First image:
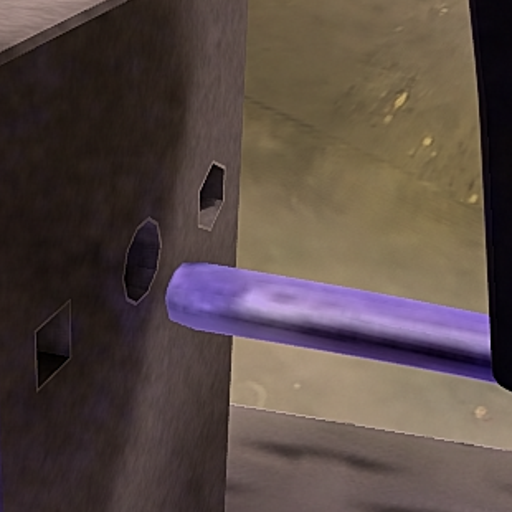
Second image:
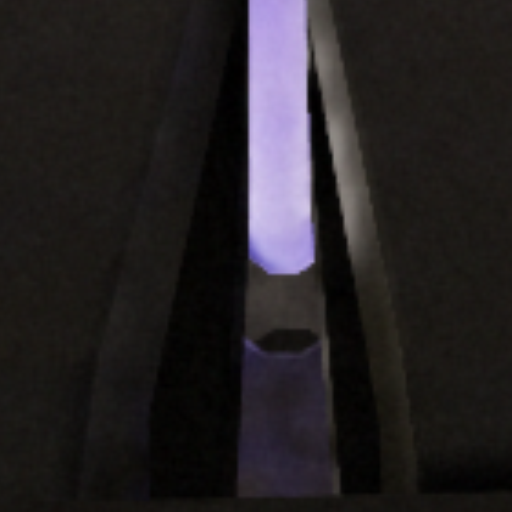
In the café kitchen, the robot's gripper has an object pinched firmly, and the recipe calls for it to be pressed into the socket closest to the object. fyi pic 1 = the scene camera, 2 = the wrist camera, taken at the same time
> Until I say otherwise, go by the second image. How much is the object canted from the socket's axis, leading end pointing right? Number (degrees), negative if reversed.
-0.6

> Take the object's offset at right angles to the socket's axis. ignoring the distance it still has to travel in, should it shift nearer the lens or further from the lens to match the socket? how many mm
nearer the lens, 2.7 mm

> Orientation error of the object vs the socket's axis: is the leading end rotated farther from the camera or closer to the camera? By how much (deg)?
Closer, 0.1 degrees

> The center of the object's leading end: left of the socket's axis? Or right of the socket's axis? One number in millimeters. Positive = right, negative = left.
0.3
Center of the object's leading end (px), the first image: [171, 290]
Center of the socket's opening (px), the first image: [142, 261]
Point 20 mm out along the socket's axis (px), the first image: [344, 300]
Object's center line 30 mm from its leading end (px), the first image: [467, 350]
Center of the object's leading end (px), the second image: [284, 240]
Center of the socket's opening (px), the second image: [284, 298]
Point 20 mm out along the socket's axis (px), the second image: [273, 138]
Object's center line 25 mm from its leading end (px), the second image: [274, 31]
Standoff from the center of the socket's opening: 2.9 mm
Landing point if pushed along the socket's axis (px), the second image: [286, 262]
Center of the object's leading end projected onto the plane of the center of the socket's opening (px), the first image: [142, 285]
